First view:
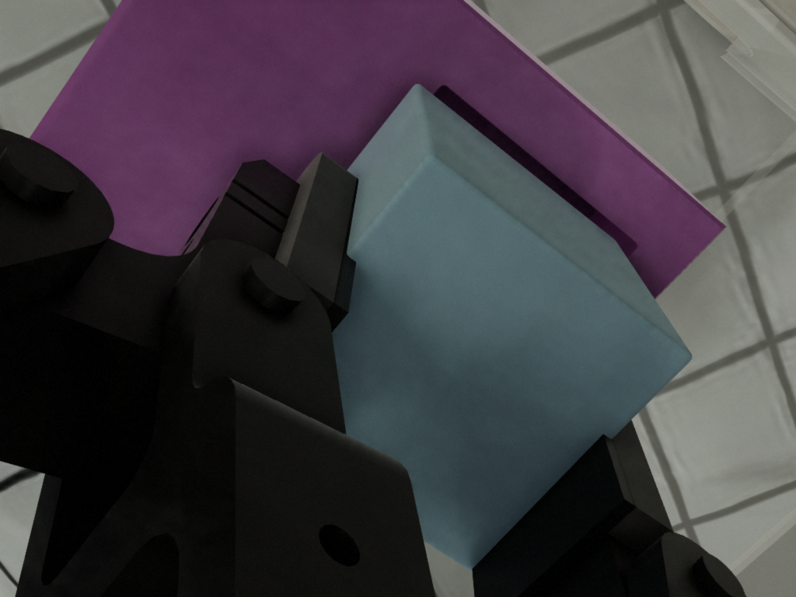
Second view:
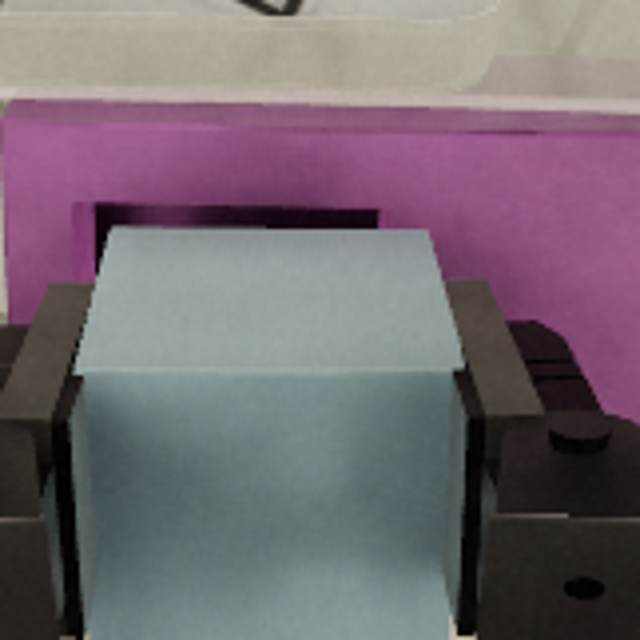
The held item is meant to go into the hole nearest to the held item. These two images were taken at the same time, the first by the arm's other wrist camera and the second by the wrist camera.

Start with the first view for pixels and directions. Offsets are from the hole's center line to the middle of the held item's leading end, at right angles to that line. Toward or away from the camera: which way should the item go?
Away from the camera
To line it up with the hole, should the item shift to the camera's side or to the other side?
the other side
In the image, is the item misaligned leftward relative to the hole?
Yes
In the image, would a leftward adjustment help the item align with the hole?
No
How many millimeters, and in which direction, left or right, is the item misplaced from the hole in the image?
2.9 mm, left
